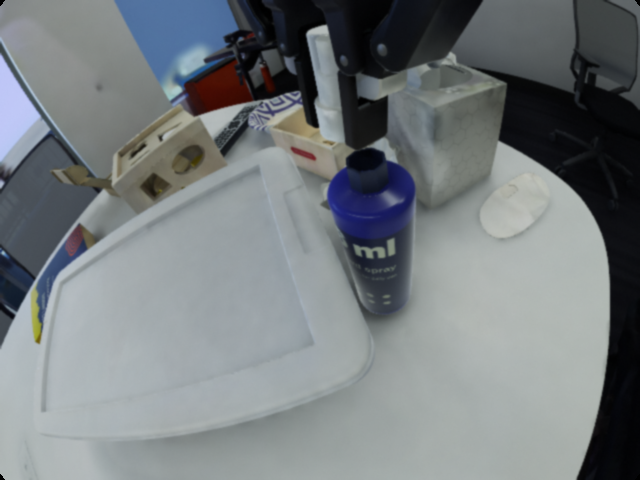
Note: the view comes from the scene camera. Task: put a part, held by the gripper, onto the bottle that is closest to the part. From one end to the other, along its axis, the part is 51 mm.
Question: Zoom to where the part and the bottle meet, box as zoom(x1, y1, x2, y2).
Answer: zoom(290, 100, 400, 210)
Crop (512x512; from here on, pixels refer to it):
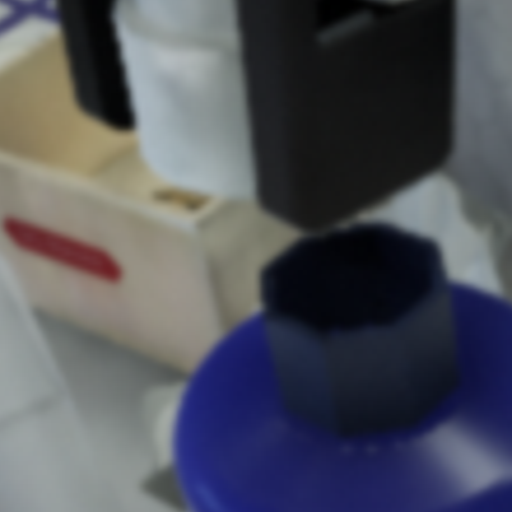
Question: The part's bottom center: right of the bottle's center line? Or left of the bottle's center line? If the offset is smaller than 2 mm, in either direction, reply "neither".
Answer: Left
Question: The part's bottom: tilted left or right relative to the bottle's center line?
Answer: Left
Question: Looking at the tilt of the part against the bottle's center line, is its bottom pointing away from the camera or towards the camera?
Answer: Away
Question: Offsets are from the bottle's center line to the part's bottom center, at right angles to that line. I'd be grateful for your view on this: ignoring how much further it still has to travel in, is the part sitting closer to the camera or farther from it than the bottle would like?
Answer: farther
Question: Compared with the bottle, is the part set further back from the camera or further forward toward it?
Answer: Further back
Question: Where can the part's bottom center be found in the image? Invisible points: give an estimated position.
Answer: (268, 126)
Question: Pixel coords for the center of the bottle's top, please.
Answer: (352, 278)
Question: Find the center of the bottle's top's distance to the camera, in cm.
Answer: 14.2 cm
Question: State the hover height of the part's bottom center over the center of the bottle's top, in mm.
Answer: 16 mm
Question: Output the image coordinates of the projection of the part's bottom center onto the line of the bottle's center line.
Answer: (329, 154)
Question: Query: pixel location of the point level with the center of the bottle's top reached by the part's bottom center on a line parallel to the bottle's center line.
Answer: (294, 245)
